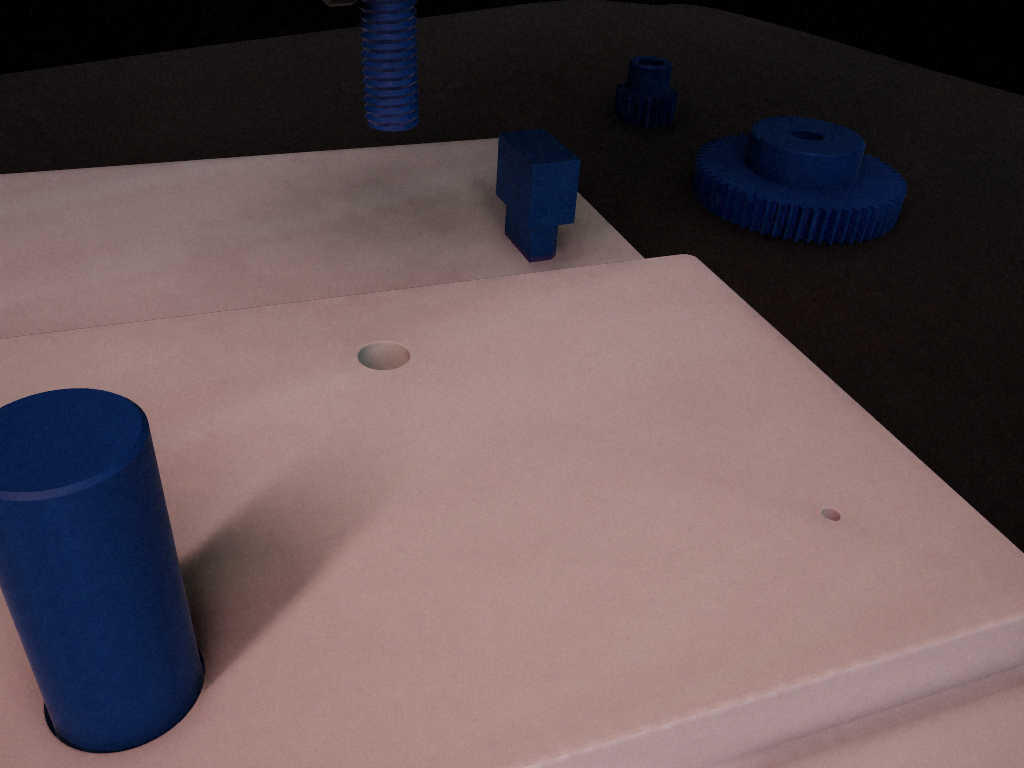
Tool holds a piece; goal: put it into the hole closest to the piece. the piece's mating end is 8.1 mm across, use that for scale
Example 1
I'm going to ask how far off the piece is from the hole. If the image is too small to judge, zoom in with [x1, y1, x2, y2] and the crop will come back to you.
[120, 0, 690, 570]
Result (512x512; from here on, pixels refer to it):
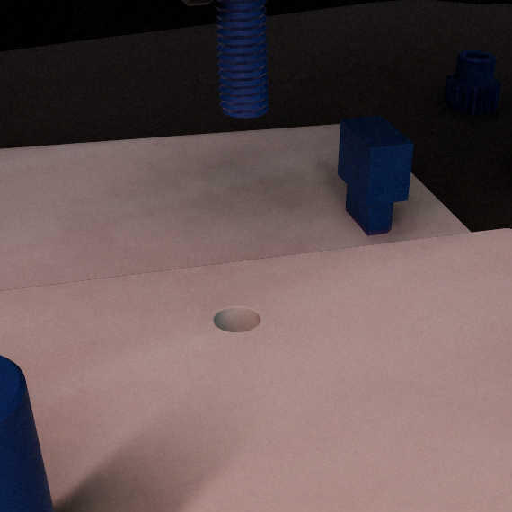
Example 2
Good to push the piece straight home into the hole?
No. Shift the piece 2 mm left and 1 mm to the far side. Then guide it straight in.
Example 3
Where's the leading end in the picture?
(244, 109)
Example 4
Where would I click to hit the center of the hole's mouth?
(237, 318)
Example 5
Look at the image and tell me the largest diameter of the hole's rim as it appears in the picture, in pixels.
46
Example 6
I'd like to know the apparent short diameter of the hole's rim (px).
25
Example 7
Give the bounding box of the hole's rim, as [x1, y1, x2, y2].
[214, 306, 259, 331]
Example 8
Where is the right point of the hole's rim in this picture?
(260, 318)
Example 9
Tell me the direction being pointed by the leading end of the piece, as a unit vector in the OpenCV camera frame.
[-0.04, 0.81, 0.58]
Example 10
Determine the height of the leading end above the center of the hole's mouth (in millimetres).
42
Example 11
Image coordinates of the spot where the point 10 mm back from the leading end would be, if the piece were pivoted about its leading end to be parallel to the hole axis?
(243, 47)
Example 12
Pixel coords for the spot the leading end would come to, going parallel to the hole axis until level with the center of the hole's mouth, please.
(248, 321)
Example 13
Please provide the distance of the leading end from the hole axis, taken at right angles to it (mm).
3
